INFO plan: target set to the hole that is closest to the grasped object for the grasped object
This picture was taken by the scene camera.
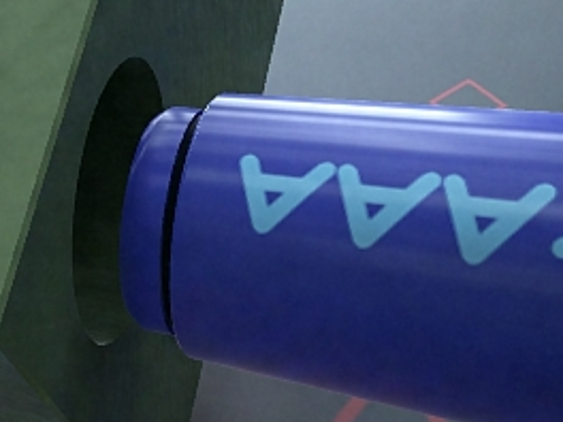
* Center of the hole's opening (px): (123, 200)
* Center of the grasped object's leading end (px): (144, 215)
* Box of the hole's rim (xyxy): [71, 57, 166, 344]
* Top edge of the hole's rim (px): (141, 58)
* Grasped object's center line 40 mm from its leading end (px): (507, 268)
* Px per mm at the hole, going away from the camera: 2.4
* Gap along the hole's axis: 2.5 mm
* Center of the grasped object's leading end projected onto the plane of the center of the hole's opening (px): (125, 212)
